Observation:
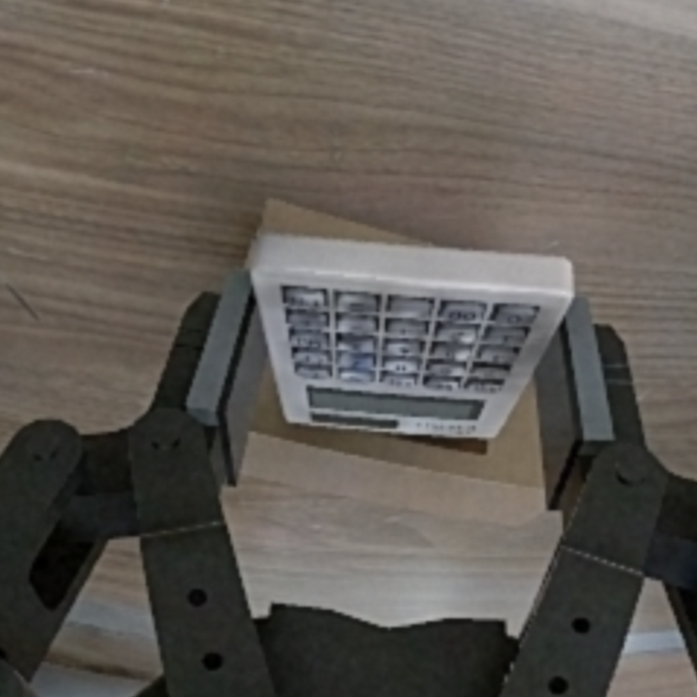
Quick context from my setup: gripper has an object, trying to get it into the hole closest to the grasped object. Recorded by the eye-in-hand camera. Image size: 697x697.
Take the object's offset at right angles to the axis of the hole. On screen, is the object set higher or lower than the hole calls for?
lower

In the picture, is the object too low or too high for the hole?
It's too low in the picture.

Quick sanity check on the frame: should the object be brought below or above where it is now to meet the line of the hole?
Above

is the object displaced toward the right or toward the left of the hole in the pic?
toward the left

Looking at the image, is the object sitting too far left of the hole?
Yes

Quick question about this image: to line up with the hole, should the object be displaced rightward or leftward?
It should be displaced rightward.

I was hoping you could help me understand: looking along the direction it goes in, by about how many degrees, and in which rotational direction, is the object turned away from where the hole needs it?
2.2° counterclockwise

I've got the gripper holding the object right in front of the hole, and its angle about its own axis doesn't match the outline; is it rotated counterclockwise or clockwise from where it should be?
It's rotated 2.2° counterclockwise from where it should be.

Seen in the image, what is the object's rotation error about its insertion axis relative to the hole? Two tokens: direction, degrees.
anticlockwise 2.2

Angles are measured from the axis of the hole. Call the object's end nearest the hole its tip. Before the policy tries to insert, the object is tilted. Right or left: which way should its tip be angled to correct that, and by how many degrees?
Left, 15.6 degrees

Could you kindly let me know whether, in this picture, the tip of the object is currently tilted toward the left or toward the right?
The tip is tilted toward the right.

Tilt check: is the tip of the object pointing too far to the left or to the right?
right

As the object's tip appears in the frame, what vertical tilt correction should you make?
Tip tilted down
